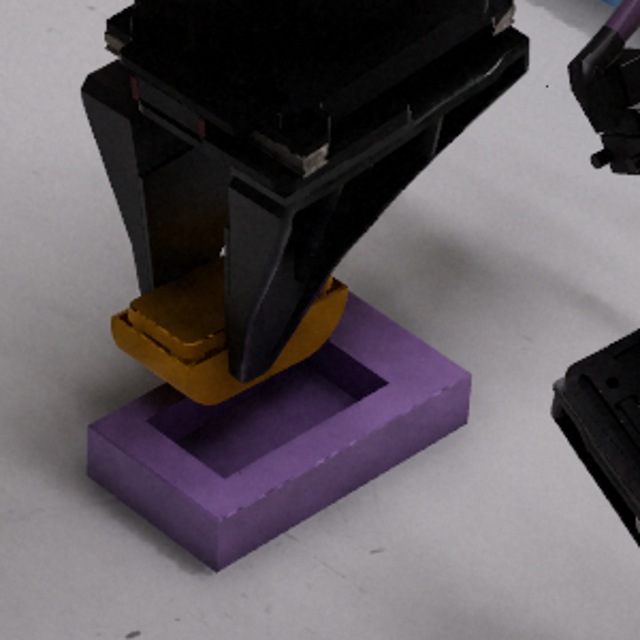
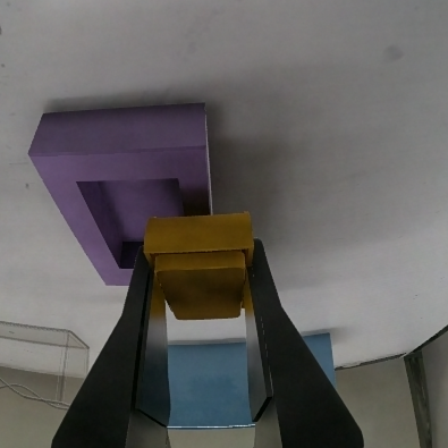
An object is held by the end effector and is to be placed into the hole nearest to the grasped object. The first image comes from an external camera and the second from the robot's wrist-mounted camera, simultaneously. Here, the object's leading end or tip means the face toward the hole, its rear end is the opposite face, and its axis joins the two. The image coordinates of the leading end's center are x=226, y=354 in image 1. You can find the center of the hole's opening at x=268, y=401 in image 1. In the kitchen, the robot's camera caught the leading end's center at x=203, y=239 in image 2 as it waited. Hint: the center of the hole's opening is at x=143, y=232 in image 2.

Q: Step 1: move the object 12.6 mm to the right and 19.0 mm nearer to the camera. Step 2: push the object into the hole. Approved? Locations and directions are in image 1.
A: Not yet. Swing the object's rear end 2° nearer to the camera, pivoting on its leading end. Then make that move, and guide it straight in.
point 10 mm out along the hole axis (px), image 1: x=269, y=374
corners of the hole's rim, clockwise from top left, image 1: x=144, y=420, x=310, y=327, x=389, y=383, x=224, y=479
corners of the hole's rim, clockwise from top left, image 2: x=75, y=181, x=178, y=178, x=193, y=268, x=119, y=268
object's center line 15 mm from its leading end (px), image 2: x=204, y=276
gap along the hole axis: 1.3 mm
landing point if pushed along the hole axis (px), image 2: x=203, y=236
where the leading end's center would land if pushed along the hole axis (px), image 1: x=226, y=357
